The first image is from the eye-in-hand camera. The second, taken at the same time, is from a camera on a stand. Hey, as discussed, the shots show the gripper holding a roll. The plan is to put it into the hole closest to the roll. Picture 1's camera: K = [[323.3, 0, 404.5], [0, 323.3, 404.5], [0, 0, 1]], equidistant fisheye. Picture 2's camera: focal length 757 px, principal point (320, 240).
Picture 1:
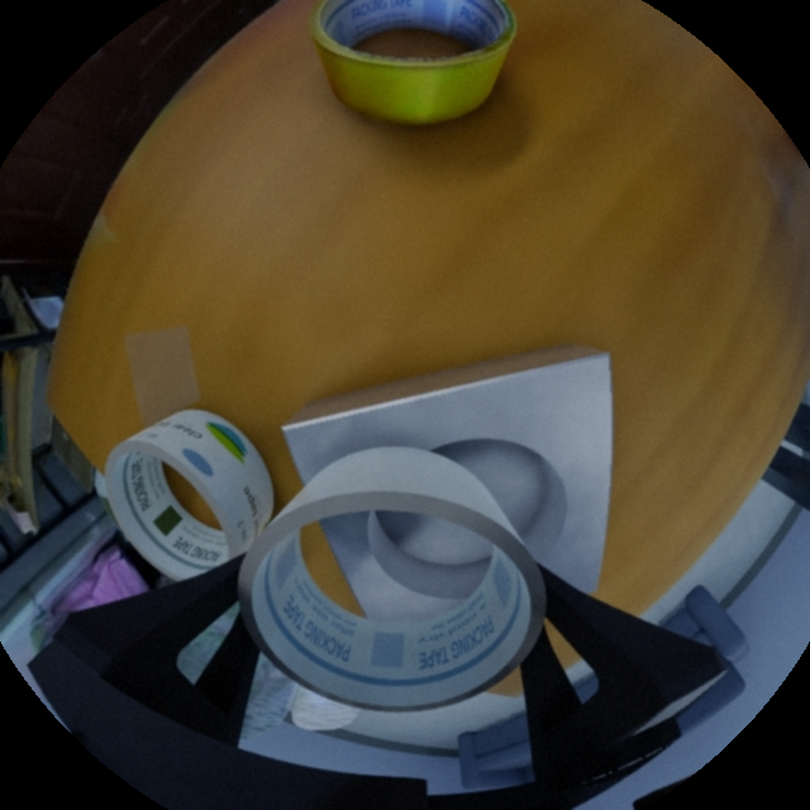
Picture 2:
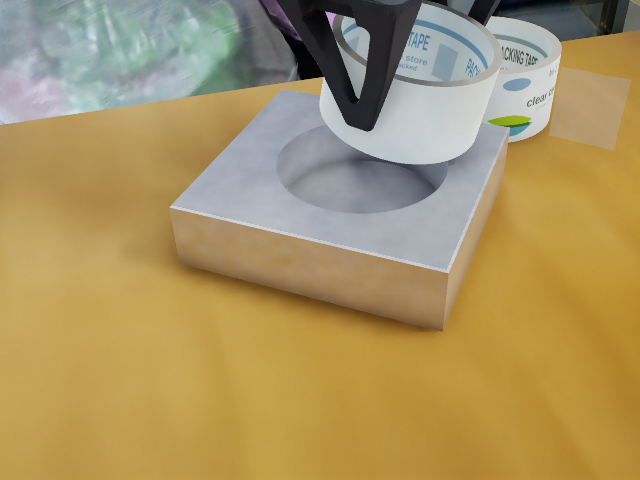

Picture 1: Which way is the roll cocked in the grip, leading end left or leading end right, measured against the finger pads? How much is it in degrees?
1° right
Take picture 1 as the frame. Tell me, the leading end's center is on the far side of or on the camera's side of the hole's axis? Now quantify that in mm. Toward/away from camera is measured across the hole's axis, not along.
6.8 mm to the camera's side
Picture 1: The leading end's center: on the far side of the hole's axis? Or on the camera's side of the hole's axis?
camera's side
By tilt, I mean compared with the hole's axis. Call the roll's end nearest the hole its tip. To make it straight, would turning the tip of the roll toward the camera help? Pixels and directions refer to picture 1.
Yes
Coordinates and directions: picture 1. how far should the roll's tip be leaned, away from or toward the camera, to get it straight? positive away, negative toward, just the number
-11°
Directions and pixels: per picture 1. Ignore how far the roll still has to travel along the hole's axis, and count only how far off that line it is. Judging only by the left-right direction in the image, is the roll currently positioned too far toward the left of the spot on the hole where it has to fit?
Yes
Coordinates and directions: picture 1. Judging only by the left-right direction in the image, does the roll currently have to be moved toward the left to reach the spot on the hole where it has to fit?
No
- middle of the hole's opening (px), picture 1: (471, 533)
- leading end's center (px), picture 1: (395, 553)
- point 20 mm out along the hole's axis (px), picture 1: (480, 564)
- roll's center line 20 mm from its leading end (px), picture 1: (393, 583)
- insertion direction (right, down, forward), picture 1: [0.00, -0.27, 0.96]
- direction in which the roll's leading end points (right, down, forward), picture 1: [0.02, -0.08, 1.00]
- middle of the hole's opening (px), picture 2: (361, 162)
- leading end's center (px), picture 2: (398, 113)
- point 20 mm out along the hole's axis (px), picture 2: (361, 129)
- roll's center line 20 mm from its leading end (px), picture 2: (406, 81)
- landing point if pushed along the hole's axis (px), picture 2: (397, 137)
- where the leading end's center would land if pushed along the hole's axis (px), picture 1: (396, 530)
